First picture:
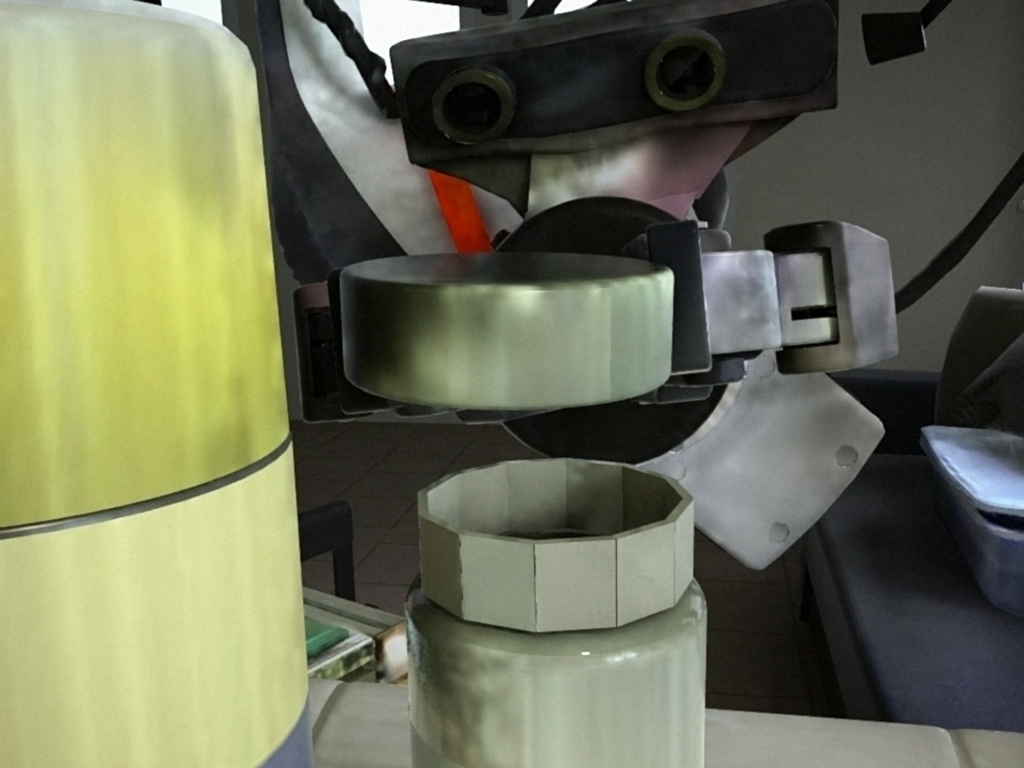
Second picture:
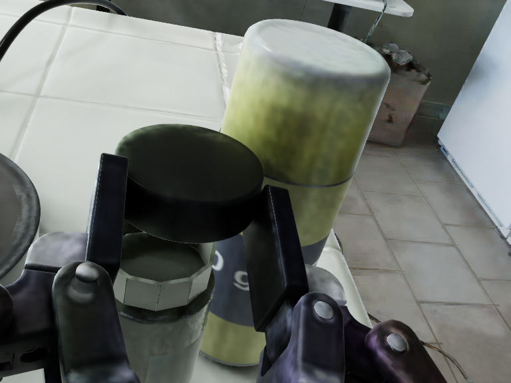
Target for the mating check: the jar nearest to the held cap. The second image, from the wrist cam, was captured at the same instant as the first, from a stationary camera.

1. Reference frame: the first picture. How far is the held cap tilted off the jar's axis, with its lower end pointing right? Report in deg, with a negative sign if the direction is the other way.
-1
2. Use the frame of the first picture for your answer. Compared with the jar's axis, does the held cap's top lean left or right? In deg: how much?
1° right
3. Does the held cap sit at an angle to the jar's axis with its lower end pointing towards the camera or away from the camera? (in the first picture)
away
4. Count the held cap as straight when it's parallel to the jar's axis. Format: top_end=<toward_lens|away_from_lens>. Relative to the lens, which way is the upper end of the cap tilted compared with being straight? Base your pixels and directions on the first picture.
top_end=toward_lens
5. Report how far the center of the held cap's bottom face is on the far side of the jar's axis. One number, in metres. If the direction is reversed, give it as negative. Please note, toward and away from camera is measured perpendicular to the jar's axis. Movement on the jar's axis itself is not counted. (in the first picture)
0.000
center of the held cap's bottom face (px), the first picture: [507, 371]
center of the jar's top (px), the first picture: [551, 495]
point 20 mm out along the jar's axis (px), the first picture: [549, 353]
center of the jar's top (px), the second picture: [158, 241]
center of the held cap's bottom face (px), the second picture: [184, 198]
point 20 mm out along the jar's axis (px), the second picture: [167, 191]
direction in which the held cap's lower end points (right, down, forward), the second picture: [-0.20, 0.81, 0.55]
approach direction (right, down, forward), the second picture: [-0.23, 0.80, 0.56]
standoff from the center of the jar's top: 0.018 m
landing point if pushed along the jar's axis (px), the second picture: [176, 240]
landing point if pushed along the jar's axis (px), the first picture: [510, 495]
